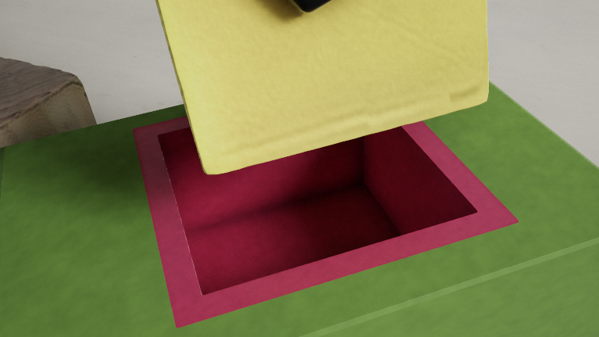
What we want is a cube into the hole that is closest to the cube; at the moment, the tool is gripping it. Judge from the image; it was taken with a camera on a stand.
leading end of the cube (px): (312, 101)
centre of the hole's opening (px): (298, 169)
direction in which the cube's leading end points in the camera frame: [0.18, 0.87, 0.45]
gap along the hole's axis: 0.012 m
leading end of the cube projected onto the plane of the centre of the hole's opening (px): (314, 141)
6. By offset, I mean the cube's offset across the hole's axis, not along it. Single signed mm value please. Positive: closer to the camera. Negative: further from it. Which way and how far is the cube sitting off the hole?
-11
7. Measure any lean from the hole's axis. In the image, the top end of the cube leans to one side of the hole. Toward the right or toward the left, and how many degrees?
Toward the left, 5°
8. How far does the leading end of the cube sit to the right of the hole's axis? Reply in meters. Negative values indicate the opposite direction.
0.004
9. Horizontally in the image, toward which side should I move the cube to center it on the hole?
The left.
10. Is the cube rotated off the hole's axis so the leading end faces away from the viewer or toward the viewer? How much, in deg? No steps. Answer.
14° toward
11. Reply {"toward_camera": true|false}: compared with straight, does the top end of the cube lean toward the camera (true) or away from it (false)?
{"toward_camera": false}
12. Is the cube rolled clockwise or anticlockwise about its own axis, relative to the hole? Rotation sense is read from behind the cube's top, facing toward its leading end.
clockwise
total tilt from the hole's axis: 15°
